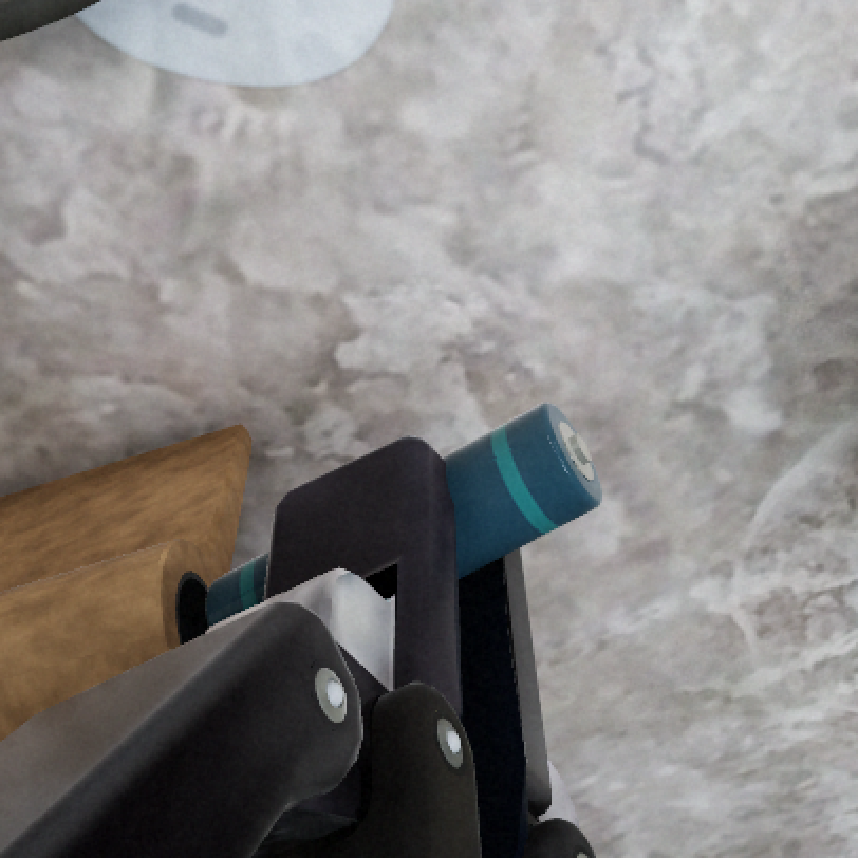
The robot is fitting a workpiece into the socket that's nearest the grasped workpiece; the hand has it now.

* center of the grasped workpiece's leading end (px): x=234, y=632
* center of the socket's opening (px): x=202, y=634
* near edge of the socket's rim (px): x=181, y=640
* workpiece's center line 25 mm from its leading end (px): x=402, y=543
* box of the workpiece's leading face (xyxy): [200, 580, 266, 685]
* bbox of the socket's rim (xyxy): [178, 577, 224, 693]
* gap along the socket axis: 5 mm
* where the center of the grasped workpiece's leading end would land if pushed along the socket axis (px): x=196, y=643
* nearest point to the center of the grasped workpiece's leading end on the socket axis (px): x=239, y=623
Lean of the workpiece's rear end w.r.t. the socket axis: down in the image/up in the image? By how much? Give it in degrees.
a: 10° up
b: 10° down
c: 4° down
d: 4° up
a
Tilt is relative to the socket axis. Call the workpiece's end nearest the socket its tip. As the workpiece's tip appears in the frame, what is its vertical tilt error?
Tip tilted down
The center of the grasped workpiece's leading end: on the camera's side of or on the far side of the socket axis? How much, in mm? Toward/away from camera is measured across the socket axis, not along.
3 mm to the camera's side
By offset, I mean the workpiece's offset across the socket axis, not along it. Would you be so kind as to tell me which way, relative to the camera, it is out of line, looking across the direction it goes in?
Toward the camera
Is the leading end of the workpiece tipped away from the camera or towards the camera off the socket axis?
away
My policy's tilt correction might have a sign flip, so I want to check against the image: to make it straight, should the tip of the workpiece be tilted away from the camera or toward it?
The tip should be tilted toward the camera.
